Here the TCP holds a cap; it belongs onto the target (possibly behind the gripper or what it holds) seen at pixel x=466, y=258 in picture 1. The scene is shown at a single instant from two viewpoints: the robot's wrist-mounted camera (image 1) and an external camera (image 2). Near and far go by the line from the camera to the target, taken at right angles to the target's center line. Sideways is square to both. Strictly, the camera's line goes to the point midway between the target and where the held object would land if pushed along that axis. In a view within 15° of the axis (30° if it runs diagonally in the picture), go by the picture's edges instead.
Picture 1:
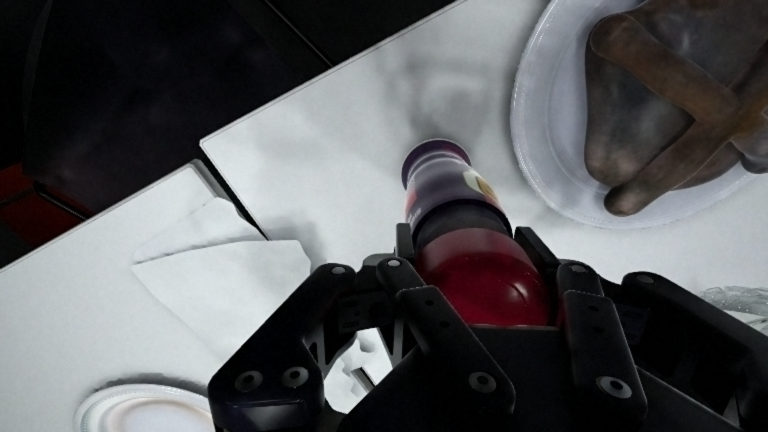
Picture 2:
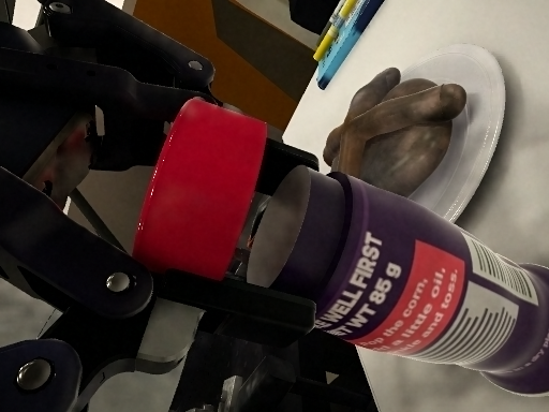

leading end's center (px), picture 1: (469, 284)
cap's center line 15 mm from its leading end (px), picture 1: (476, 306)
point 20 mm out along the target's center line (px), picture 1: (476, 287)
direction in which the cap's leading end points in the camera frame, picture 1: [0.04, -0.37, 0.93]
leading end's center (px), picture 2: (236, 208)
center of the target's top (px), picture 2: (275, 227)
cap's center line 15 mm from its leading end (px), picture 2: (184, 192)
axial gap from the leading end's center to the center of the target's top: 13.8 mm
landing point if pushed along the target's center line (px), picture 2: (279, 225)
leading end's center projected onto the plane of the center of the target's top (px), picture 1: (463, 264)
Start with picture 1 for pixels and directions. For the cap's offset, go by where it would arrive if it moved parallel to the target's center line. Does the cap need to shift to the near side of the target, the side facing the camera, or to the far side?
near
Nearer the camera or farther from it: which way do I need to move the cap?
Nearer the camera.
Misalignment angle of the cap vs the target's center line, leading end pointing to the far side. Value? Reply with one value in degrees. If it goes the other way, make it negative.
5
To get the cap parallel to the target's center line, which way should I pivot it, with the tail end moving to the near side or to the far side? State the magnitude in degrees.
5 deg to the far side
